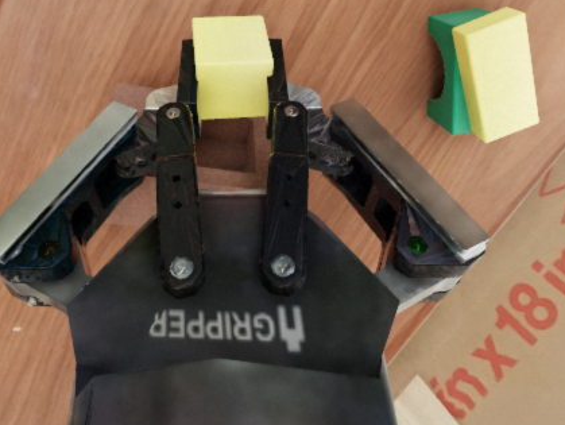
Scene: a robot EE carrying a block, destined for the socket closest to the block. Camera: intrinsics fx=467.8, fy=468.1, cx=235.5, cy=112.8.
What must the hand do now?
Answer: Tilt the block's back end 11° to the right and 4° away from the viewer, pivoting on its leading end. Twist it 5° clockwise, as seen from its back end. Move the block 1.6 mm to the right and 6.9 mm toward the viewer. Then push it straight in.
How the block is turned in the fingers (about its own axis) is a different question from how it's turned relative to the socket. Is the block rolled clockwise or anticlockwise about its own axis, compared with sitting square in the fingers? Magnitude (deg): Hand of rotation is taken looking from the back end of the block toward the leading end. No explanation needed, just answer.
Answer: anticlockwise, 5°
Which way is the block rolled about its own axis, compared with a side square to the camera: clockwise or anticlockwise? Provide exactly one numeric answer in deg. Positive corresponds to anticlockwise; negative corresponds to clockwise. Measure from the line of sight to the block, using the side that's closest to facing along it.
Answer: 6
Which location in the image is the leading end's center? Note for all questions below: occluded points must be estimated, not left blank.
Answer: (230, 93)
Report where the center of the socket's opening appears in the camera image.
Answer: (220, 140)
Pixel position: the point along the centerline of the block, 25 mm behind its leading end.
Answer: (232, 46)
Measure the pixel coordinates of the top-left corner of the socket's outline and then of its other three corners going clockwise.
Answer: (187, 110), (253, 120), (256, 174), (182, 164)
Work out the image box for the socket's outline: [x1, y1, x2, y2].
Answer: [182, 110, 256, 174]
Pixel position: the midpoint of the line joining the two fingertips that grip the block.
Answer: (232, 56)
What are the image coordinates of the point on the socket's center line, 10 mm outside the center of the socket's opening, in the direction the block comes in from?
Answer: (224, 125)
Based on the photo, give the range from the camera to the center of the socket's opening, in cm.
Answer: 20.9 cm
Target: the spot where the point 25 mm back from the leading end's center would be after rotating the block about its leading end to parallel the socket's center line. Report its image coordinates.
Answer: (244, 46)
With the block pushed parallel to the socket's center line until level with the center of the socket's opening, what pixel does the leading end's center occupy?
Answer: (220, 129)
